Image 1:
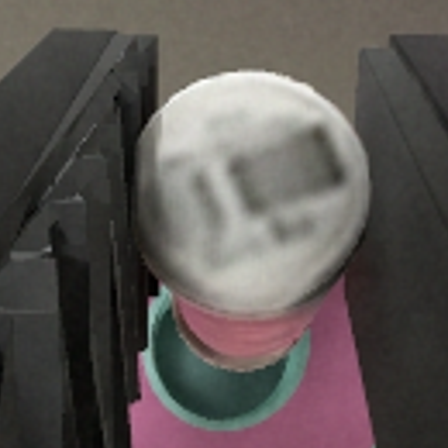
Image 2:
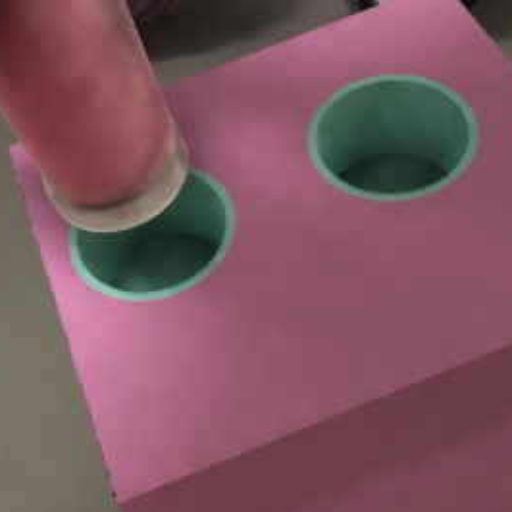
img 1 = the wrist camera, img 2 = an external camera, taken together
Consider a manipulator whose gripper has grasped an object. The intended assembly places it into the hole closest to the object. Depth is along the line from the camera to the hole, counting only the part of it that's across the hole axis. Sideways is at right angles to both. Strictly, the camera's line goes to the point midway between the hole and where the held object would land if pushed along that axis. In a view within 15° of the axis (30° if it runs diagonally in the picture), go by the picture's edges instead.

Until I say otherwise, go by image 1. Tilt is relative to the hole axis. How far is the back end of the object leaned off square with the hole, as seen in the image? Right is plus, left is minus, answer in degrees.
-3°

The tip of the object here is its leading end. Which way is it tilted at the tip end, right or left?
right

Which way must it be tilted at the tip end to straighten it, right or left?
left

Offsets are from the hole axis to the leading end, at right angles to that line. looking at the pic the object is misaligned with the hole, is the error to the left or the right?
to the right

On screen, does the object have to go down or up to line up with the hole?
Down

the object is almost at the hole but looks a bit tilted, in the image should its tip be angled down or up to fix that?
its tip should be angled up.
